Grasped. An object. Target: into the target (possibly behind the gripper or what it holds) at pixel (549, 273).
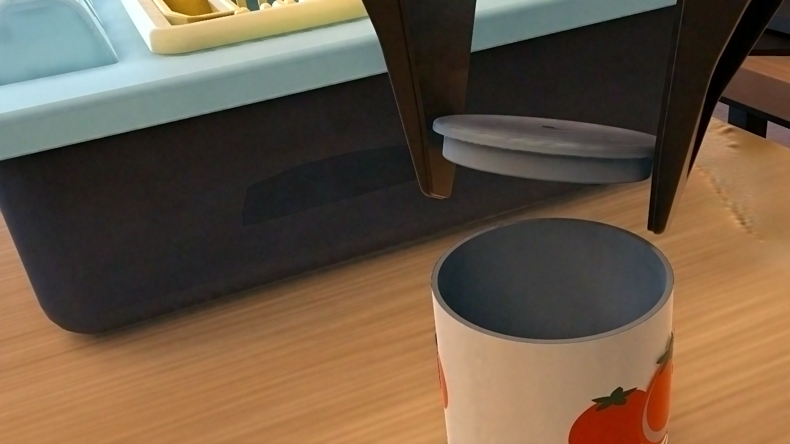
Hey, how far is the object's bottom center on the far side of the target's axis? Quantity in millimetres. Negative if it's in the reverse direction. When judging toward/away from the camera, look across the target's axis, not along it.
21.2
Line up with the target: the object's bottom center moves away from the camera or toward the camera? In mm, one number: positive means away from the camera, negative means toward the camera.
-21.2
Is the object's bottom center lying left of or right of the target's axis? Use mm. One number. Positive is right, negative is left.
-0.3
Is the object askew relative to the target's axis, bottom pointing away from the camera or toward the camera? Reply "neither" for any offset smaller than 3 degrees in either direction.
Toward
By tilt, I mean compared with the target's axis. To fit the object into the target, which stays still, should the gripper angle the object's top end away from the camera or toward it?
Angle the top end 16 degrees toward the camera.
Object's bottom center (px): (544, 164)
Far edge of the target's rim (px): (547, 220)
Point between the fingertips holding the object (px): (546, 214)
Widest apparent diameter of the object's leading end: 208 px
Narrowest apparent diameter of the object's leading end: 30 px
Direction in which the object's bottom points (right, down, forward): [-0.08, 0.97, 0.23]
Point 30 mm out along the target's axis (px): (545, 123)
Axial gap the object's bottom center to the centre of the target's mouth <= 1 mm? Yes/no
No
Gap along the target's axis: 12.7 mm
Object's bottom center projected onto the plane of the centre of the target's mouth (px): (546, 219)
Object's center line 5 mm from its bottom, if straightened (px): (543, 141)
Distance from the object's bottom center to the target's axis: 21.2 mm
